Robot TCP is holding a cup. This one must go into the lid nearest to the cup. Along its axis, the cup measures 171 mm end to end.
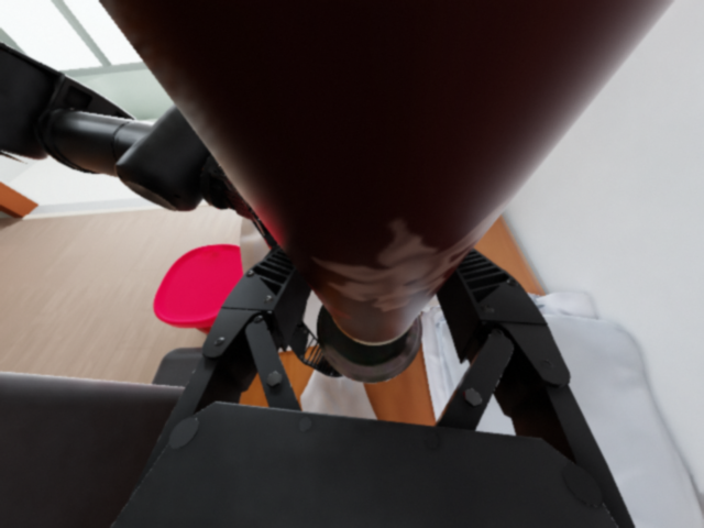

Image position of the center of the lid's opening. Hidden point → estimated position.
(368, 320)
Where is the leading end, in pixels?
(372, 303)
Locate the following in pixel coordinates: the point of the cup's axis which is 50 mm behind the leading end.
(373, 271)
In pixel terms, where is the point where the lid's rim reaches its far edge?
(368, 283)
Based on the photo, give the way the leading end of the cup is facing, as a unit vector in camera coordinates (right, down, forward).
[0.08, 0.53, 0.85]
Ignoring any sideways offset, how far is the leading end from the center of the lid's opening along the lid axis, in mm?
Can't tell exactly at this size: about 7 to 27 mm. A closer look would settle it.
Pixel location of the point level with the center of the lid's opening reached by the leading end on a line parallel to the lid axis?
(372, 311)
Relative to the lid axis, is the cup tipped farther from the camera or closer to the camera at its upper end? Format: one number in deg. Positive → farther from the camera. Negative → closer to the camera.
-1
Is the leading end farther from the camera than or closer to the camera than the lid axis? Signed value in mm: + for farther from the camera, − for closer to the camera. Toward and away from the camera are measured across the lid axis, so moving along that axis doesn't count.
8.2
